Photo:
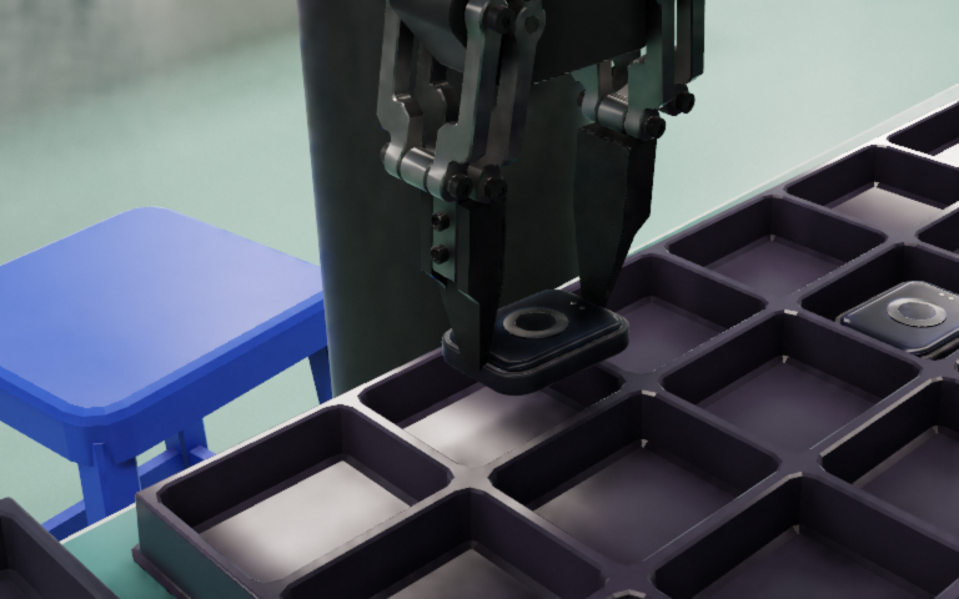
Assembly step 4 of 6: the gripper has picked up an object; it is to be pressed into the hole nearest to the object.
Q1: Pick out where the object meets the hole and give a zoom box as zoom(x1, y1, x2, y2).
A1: zoom(300, 69, 830, 599)
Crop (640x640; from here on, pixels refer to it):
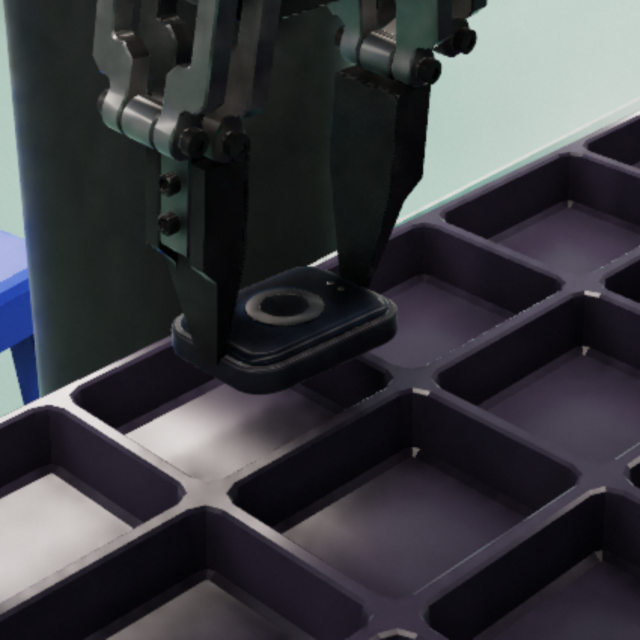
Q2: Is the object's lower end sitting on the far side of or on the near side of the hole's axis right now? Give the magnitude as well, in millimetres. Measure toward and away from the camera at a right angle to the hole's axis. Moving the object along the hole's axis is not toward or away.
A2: 3.4 mm to the near side
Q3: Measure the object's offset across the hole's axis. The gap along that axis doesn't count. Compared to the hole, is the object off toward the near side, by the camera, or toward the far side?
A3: Toward the near side, 3.4 mm.
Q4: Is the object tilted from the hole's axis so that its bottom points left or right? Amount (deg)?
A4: 1° right
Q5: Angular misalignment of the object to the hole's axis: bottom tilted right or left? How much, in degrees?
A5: 1° right
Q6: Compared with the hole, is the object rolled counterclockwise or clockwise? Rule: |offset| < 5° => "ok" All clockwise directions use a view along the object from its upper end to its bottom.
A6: ok
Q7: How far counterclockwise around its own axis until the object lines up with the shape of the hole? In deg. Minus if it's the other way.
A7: 3
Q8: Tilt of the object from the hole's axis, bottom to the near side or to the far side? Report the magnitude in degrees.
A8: 2° to the near side
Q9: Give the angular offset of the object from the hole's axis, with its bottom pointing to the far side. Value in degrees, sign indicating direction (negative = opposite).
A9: -2
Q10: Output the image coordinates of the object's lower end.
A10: (285, 342)
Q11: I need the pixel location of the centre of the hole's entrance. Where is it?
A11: (232, 386)
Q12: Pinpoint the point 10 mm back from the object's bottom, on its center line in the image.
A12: (284, 307)
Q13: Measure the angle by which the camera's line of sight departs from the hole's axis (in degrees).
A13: 57
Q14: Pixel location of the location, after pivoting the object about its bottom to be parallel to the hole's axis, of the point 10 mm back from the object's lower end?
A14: (285, 308)
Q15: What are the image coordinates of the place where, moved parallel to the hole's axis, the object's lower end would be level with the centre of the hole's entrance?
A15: (286, 392)
